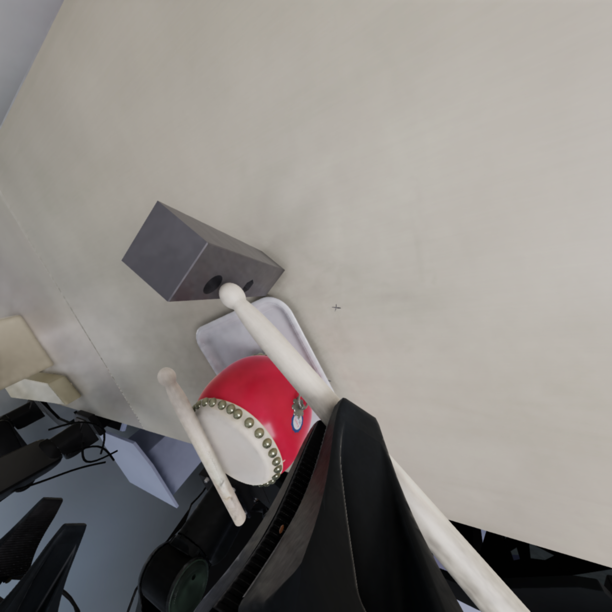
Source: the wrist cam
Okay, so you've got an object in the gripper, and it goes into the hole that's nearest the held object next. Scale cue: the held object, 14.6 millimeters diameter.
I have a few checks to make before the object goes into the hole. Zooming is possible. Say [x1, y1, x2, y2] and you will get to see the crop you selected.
[180, 220, 300, 340]
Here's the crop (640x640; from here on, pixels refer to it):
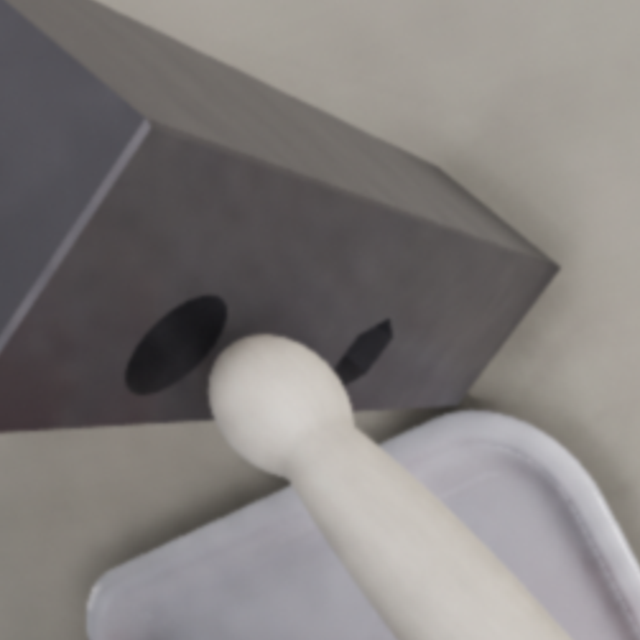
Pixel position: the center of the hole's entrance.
[177, 345]
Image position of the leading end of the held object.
[234, 352]
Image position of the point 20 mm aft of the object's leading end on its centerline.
[331, 464]
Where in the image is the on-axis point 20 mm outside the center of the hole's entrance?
[299, 450]
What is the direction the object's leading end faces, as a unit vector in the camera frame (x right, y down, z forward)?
[-0.67, -0.68, 0.29]
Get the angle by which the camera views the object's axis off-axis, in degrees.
56
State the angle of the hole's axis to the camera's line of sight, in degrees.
64
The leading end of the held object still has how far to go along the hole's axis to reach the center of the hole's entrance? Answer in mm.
5.8 mm
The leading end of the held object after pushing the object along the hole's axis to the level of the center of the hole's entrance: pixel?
[199, 322]
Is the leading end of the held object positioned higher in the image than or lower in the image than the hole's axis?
higher
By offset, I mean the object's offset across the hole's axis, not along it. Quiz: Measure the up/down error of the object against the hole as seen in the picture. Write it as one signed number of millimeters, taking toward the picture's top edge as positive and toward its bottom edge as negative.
+3.8 mm
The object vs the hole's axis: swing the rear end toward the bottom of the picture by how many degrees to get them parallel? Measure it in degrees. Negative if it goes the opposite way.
-7
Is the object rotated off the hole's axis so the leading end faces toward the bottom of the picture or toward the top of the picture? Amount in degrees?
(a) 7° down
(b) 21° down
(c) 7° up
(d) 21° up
c
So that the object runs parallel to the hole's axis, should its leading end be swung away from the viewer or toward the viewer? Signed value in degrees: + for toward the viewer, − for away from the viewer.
+11
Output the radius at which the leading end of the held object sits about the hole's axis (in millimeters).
3.8
